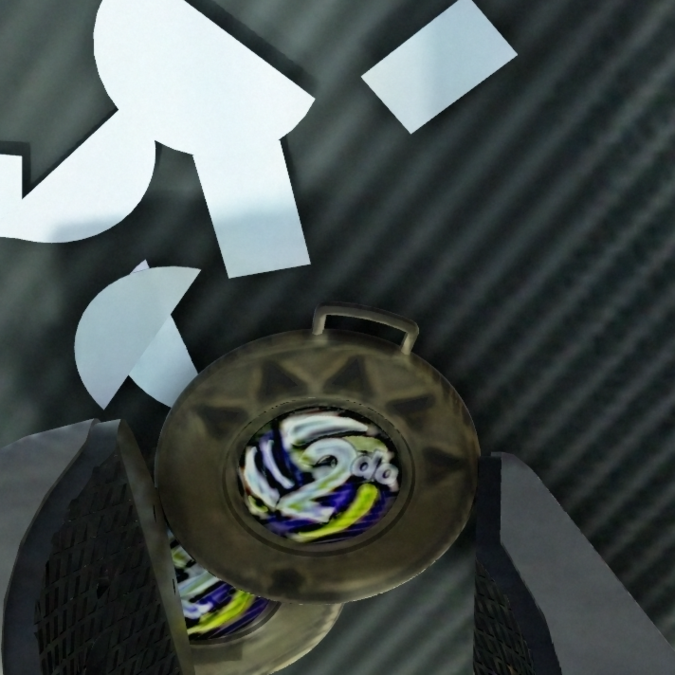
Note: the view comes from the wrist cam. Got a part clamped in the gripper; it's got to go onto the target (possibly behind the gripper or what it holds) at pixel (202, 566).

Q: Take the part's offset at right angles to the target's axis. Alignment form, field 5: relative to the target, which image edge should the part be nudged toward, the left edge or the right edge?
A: Left edge

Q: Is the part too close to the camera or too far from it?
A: Too close

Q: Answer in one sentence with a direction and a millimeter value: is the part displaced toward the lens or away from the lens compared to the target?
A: It is displaced 18.7 mm toward the lens.

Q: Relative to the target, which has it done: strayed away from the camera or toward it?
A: toward
